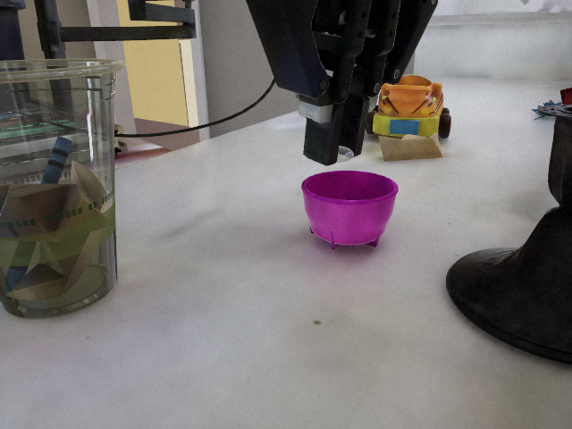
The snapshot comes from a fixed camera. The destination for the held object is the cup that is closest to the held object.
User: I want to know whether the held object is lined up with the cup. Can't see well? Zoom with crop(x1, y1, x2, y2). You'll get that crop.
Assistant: crop(230, 90, 440, 300)
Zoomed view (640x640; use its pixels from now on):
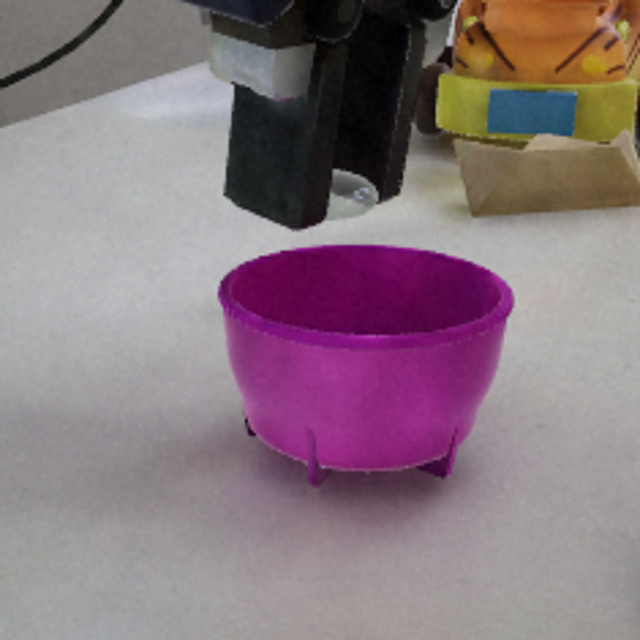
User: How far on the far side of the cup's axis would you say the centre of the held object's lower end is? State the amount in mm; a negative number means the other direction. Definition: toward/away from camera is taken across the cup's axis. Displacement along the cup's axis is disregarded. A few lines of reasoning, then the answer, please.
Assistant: Bottom at [325, 208], cup at [364, 286]
Gap along the axis ≈ 14.1 mm
Pushed straight in, it lands at [323, 274]
Its miss has a component of 11.2 px to the far side
Scale that way ≈ 1.55 px/mm
Offset = 11.2 / 1.55 = 7.2 mm
=> 7.2
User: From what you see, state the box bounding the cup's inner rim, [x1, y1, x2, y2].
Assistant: [230, 246, 501, 334]
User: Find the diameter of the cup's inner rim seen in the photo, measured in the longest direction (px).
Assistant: 271
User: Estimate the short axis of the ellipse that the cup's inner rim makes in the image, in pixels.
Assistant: 87
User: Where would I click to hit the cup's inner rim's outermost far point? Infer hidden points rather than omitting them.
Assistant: [363, 246]
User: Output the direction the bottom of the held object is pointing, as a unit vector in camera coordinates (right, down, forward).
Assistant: [0.01, 0.92, 0.39]
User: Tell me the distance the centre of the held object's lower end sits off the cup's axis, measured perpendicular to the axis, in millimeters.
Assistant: 11.1
